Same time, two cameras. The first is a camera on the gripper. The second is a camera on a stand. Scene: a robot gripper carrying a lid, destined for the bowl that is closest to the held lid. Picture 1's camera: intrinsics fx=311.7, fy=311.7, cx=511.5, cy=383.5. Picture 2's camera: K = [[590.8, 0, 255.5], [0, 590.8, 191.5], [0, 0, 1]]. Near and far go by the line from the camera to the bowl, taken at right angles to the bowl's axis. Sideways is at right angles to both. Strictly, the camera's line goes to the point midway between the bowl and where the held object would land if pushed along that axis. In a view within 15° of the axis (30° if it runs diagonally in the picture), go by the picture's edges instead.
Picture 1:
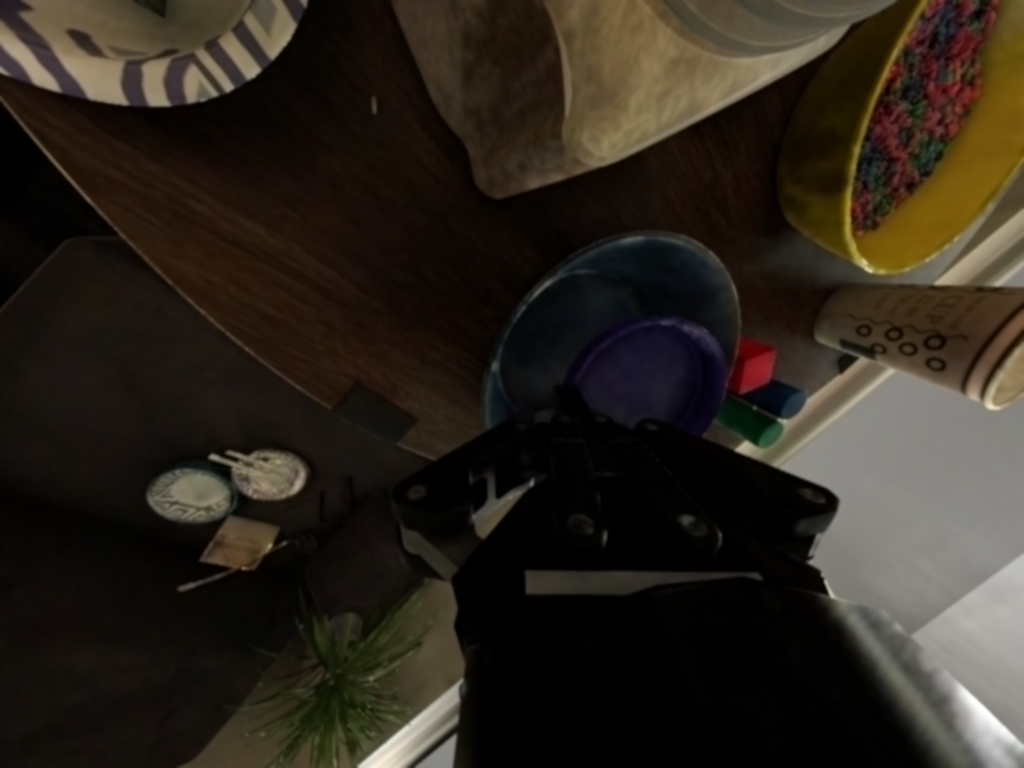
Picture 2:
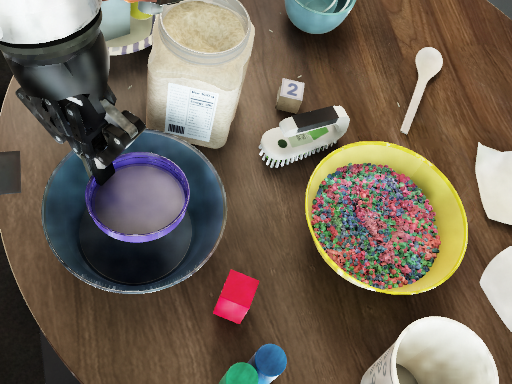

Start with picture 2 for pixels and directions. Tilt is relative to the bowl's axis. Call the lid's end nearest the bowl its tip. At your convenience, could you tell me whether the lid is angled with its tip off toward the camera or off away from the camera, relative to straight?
Toward
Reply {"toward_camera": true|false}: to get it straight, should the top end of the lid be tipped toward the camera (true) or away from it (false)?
{"toward_camera": true}
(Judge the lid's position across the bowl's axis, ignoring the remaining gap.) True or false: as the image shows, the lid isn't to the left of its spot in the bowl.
True
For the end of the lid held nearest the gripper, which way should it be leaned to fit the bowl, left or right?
right
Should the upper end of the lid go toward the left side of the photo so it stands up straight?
No
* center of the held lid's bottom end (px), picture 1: [632, 393]
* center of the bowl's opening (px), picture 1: [619, 390]
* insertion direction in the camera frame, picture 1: [-0.30, -0.42, 0.85]
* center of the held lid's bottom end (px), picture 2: [139, 201]
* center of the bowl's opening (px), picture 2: [136, 205]
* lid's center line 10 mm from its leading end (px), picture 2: [138, 195]
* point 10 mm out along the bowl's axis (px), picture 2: [136, 201]
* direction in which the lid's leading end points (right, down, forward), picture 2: [-0.10, 0.56, 0.82]
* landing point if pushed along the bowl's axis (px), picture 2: [139, 205]
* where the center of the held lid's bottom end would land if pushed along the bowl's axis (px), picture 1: [622, 387]
